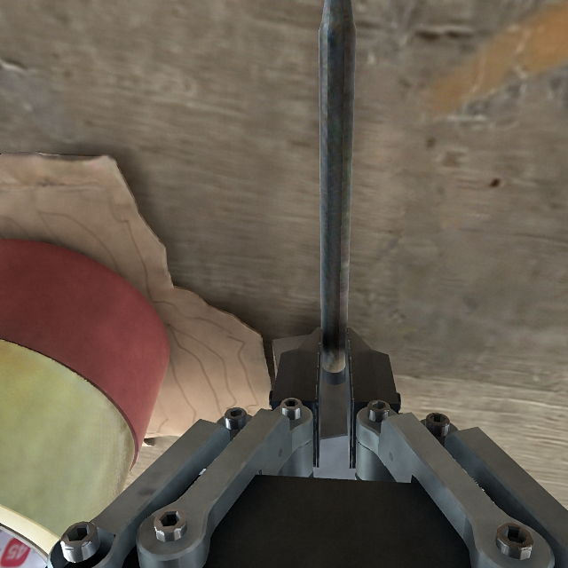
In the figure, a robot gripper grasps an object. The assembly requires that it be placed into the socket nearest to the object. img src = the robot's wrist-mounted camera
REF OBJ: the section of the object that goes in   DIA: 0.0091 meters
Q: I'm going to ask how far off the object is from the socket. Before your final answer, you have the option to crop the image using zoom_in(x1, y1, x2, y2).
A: zoom_in(270, 300, 410, 440)
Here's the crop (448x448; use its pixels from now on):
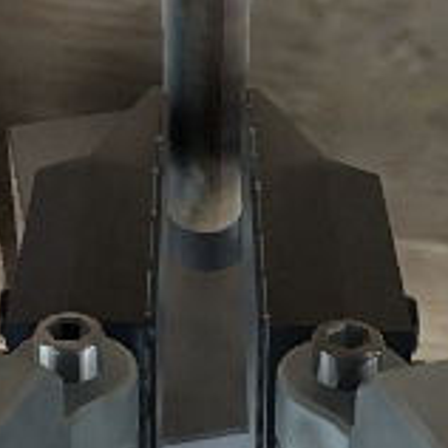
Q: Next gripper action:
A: Swing the object's tail end 5 degrees closer to the camera, pivoting on its leading end. Move the object 3.6 mm farther from the camera. Then slide it straight in.
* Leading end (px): (204, 211)
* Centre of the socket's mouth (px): (207, 239)
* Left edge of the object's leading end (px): (166, 210)
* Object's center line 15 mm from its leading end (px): (205, 115)
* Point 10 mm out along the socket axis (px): (208, 184)
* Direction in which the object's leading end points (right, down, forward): [0.05, 0.82, 0.58]
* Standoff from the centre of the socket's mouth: 9.3 mm
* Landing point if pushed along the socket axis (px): (203, 262)
